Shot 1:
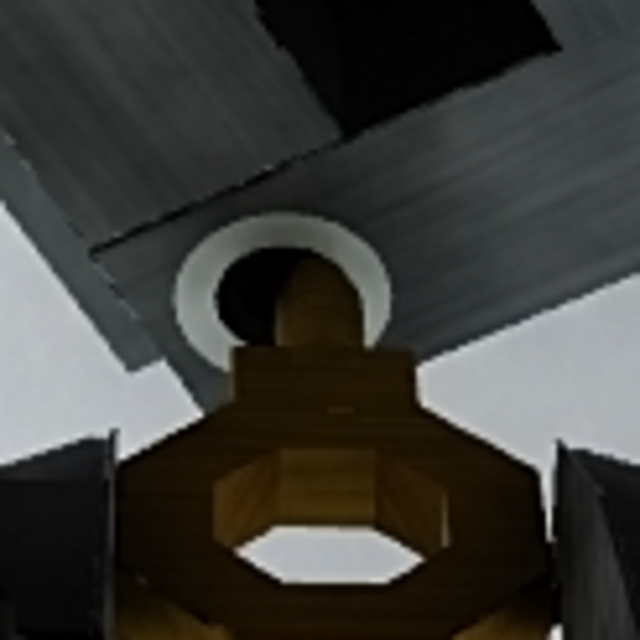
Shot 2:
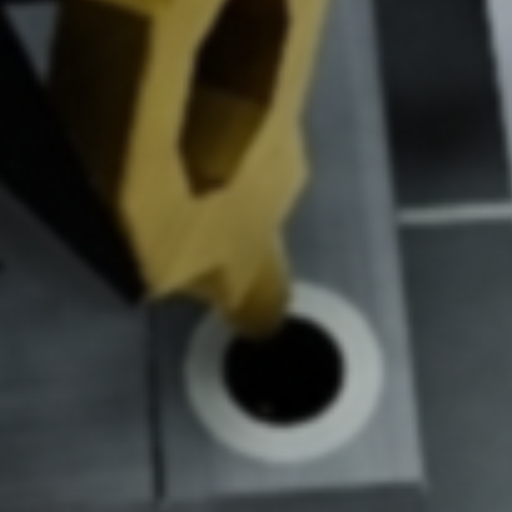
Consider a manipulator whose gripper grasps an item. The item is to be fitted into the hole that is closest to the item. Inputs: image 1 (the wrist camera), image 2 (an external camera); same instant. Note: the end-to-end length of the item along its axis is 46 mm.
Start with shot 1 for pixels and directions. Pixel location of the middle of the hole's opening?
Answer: (282, 299)

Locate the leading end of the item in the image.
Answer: (317, 277)

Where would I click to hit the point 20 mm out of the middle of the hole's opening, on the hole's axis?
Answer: (288, 492)

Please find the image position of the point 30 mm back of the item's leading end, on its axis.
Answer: (328, 530)

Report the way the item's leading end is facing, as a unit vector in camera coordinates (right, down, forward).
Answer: [0.04, -0.39, 0.92]

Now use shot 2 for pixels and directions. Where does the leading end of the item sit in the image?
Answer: (258, 319)

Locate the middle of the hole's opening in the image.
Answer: (283, 369)

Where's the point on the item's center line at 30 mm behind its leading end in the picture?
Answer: (198, 89)

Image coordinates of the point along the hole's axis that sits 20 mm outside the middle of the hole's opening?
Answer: (286, 247)

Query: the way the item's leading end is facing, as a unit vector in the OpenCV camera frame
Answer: [0.06, 0.36, 0.93]

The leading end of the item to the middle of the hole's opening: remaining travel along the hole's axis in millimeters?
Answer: 1.6 mm

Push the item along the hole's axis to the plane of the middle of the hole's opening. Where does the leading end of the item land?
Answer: (258, 328)

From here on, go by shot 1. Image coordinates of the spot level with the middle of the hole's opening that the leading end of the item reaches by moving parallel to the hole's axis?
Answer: (316, 263)

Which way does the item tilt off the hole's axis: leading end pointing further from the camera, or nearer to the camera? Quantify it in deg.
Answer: further, 7 deg

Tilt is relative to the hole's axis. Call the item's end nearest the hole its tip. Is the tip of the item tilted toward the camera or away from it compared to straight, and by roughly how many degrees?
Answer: Away from the camera, 7°

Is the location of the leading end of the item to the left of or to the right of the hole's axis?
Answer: right

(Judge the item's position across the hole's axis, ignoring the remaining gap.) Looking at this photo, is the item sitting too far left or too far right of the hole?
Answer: It's sitting too far right.

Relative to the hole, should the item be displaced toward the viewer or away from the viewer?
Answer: Away from the viewer

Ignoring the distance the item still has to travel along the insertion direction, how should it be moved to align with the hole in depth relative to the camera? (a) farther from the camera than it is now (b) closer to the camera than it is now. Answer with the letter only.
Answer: a
